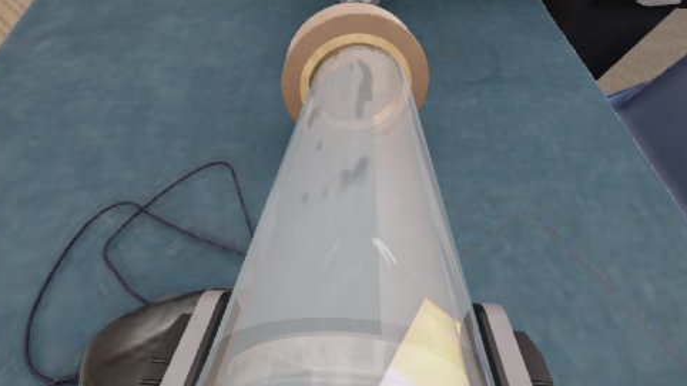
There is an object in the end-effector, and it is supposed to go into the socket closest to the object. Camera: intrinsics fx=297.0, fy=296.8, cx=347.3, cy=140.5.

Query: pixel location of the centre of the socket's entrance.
x=356, y=90
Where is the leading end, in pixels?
x=360, y=93
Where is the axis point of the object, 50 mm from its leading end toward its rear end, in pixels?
x=358, y=132
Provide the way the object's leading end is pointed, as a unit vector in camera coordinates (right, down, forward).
[0.05, -0.57, 0.82]
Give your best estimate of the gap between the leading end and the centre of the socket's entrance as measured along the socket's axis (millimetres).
13.3 mm
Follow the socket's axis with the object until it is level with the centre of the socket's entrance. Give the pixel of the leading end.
x=358, y=84
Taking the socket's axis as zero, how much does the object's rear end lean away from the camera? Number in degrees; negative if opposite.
-2
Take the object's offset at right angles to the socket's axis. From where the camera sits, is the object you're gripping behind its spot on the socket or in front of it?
In front
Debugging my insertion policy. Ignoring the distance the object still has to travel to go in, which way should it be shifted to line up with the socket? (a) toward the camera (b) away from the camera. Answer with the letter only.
b
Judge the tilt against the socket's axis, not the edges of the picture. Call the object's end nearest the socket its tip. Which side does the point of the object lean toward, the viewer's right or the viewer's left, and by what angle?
The viewer's right, 7°
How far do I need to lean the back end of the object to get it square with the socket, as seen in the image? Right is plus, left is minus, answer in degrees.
7°
